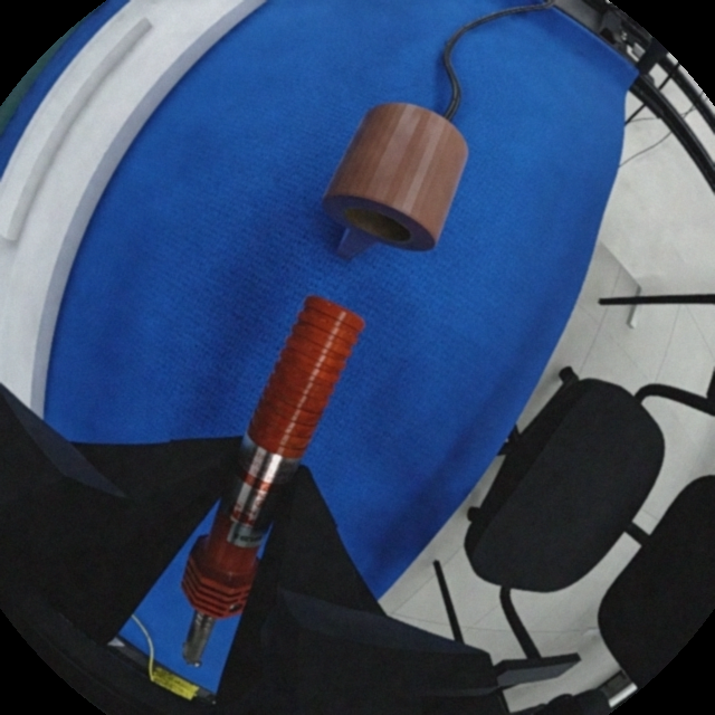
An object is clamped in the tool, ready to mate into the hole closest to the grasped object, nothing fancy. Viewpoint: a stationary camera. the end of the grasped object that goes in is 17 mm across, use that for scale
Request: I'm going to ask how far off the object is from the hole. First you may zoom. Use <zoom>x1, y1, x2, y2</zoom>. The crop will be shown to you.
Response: <zoom>150, 180, 590, 620</zoom>
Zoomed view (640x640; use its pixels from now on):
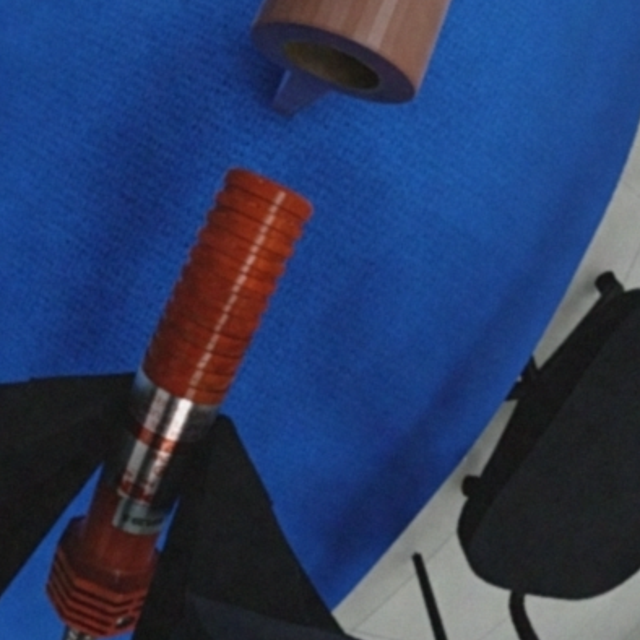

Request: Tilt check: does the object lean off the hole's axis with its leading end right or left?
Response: Right

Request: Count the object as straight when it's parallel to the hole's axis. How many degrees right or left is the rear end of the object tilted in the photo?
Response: 5° left.

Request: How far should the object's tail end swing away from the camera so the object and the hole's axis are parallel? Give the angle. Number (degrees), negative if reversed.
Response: +5

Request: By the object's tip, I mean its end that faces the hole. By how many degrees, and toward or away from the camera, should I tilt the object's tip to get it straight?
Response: 5 degrees, toward the camera.

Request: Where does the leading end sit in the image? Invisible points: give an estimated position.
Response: (272, 185)

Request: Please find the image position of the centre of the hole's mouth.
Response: (331, 66)

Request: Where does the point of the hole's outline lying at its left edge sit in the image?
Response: (283, 48)

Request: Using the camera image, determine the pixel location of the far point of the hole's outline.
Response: (325, 79)

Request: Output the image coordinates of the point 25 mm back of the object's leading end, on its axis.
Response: (212, 312)

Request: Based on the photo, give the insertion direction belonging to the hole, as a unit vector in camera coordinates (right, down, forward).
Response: [0.36, -0.93, -0.11]

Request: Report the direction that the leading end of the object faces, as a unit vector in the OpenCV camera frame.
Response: [0.43, -0.90, -0.03]

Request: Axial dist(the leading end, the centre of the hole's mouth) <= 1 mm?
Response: No

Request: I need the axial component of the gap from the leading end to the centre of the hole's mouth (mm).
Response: 24.2

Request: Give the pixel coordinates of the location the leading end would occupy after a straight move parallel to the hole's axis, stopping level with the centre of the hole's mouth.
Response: (321, 63)
